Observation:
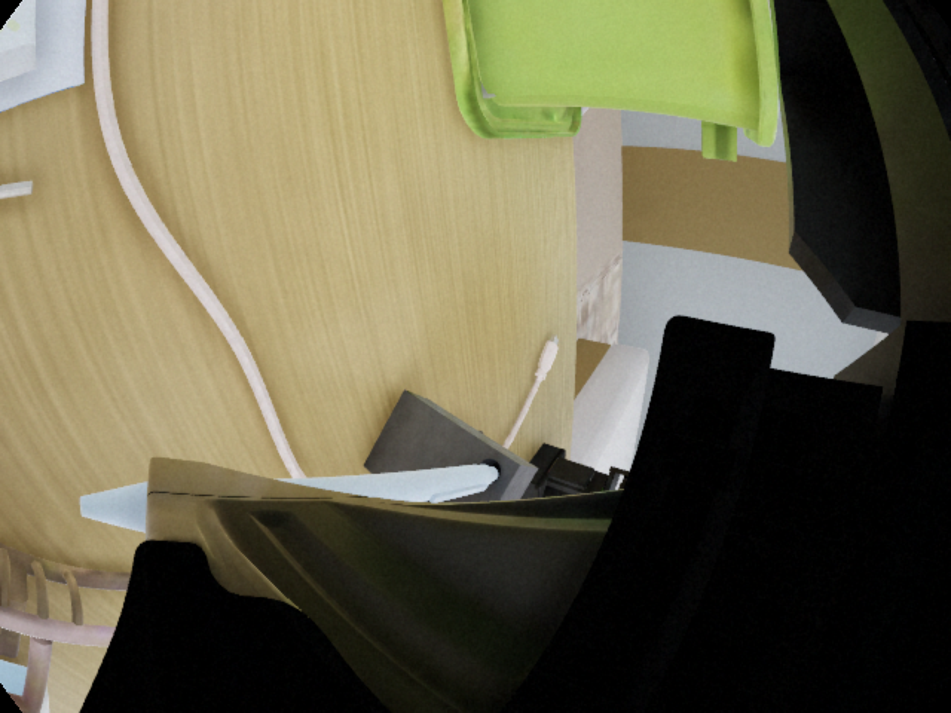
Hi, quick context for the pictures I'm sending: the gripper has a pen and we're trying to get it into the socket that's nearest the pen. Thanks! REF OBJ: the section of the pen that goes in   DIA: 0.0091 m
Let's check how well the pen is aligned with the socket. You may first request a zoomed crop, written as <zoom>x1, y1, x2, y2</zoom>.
<zoom>410, 390, 560, 540</zoom>
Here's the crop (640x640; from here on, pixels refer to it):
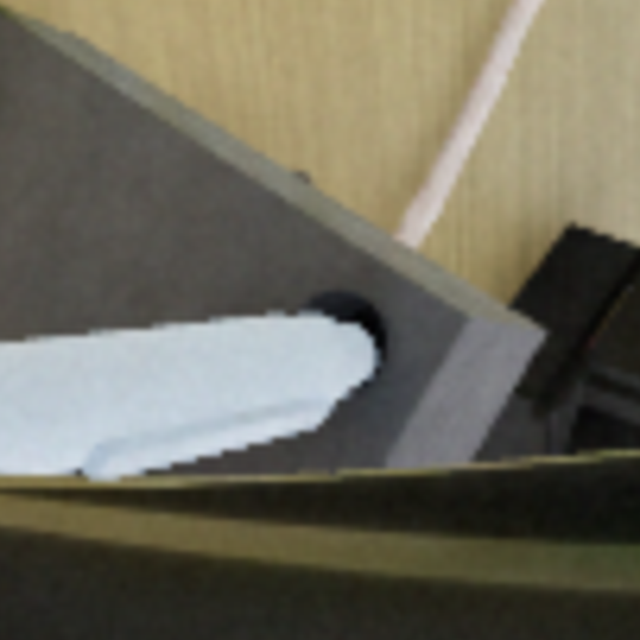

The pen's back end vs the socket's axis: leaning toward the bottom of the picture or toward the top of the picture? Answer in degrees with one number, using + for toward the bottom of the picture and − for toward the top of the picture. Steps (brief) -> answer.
Leading end at (346, 354)
50 mm back along its center line: (72, 401)
If it were straight, that would be at (65, 317)
The difference has a component of 82.6 px toward the bottom of the picture
At about 13.17 px/mm, that's 82.6 / 13.17 = 6.3 mm
Its back end leans asin(6.3 / 50) = 7° that way, so its leading end points toward the top of the picture
Final answer: 7

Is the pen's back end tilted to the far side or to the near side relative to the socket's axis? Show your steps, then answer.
Leading end at (346, 354)
50 mm back along its center line: (72, 401)
If it were straight, that would be at (65, 317)
The difference has a component of 15.6 px to the near side
At about 11.06 px/mm, that's 15.6 / 11.06 = 1.4 mm
Its back end leans asin(1.4 / 50) = 2° that way, so its leading end points to the far side
Final answer: Near side
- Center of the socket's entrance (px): (335, 343)
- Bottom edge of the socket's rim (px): (328, 398)
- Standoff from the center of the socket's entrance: 1.5 mm
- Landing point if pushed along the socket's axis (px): (353, 355)
